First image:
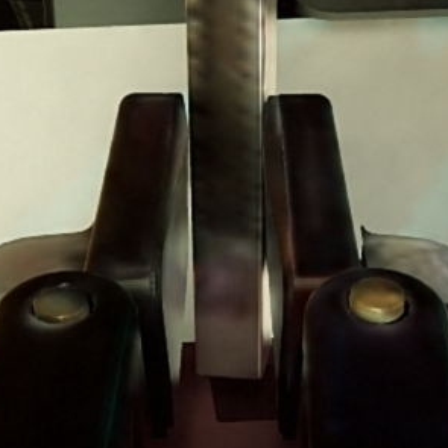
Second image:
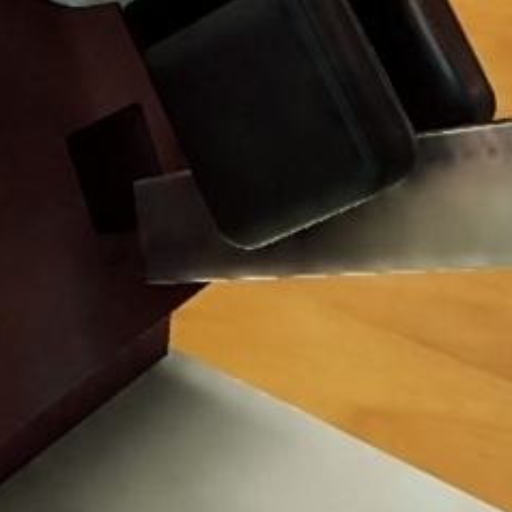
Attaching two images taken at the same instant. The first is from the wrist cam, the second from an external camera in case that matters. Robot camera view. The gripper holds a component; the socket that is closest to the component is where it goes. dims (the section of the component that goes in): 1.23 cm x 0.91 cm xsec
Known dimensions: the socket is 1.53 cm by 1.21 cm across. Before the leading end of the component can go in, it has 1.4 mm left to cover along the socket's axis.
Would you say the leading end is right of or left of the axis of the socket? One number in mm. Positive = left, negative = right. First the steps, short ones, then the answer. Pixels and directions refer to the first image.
Leading end at (234, 361), socket at (257, 391)
Gap along the axis ≈ 1.4 mm
Pushed straight in, it lands at (234, 370)
Its miss has a component of 22.5 px left
Scale that way ≈ 7.35 px/mm
Offset = 22.5 / 7.35 = 3.1 mm
Final answer: 3.1
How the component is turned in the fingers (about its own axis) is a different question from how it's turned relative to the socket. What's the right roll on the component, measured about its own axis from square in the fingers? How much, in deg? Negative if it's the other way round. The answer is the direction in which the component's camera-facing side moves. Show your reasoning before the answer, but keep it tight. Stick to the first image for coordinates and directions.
Across its leading end, its midline runs from (202, 359) to (267, 363)
Square in the fingers, that would run from (201, 361) to (267, 361)
So it's rolled about 8° left
Final answer: -8
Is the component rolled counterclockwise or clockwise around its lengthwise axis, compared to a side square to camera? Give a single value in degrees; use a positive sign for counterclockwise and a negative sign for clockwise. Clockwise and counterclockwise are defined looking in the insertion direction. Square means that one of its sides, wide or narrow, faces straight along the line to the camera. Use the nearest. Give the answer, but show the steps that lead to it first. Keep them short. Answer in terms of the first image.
Across its leading end, its midline runs from (202, 359) to (267, 363)
Square to the camera, that would run from (201, 361) to (267, 361)
So it's rolled about 8° clockwise
Final answer: -8
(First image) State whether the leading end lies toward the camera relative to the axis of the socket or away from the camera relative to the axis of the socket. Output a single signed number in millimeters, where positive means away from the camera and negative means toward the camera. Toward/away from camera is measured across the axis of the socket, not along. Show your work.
The first image: leading end at (234, 361), socket at (257, 391)
The second image: leading end at (164, 225), socket at (124, 182)
Let g be the gap along the axis, d the offset away from the first image's camera, and s the offset to the right in the first image
s ≈ -3.1 mm
In the first image it looks 4.1 mm out along the axis: 0.87 g + 0.49 d + 0.01 s = 4.1
In the second image it looks 5.4 mm across the axis (down is positive): 0.98 d + 0.19 s = 5.4
Solving: g = 1.3 mm, d = 6.1 mm
Final answer: 6.1
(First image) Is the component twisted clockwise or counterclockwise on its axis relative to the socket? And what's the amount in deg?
Clockwise, 14°
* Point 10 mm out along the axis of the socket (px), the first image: (257, 323)
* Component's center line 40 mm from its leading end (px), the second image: (473, 195)
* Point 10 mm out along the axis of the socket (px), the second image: (190, 173)
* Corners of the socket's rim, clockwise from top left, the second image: (64, 137), (139, 98), (179, 223), (108, 271)
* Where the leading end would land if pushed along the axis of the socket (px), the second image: (155, 226)
